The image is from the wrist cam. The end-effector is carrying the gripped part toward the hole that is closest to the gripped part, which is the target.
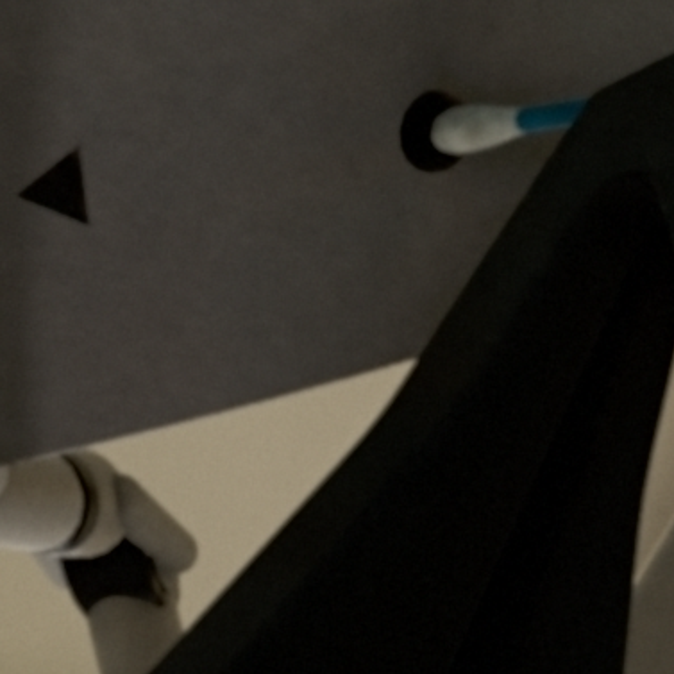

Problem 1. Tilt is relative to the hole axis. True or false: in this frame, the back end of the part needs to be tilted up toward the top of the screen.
False

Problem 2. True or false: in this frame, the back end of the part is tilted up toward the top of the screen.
True
